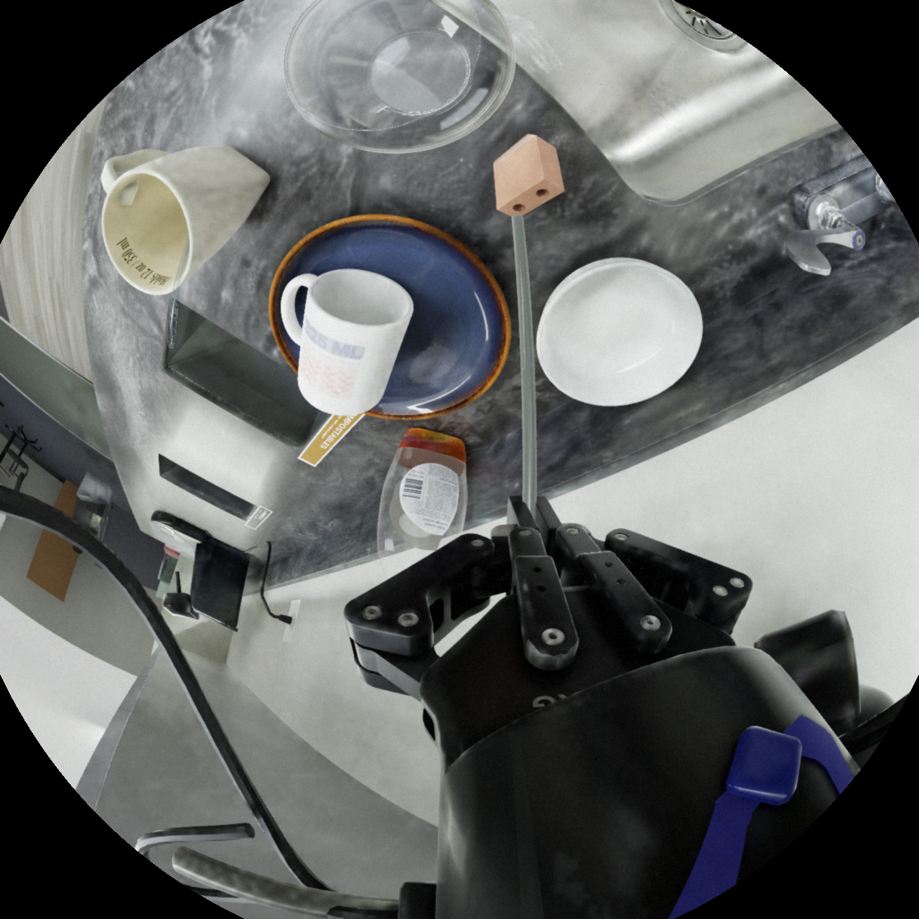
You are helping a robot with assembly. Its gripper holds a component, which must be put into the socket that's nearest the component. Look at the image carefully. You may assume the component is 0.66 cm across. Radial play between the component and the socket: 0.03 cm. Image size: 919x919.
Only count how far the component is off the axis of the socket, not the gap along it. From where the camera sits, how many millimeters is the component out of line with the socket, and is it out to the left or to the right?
1.6 mm, to the left

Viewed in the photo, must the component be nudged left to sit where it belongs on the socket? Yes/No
No

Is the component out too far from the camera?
Yes

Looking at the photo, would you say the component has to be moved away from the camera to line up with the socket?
No

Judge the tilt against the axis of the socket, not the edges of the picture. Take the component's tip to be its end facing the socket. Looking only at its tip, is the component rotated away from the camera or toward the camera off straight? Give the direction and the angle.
Away from the camera, 4.9°

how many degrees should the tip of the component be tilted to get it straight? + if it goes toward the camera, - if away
+4.9°
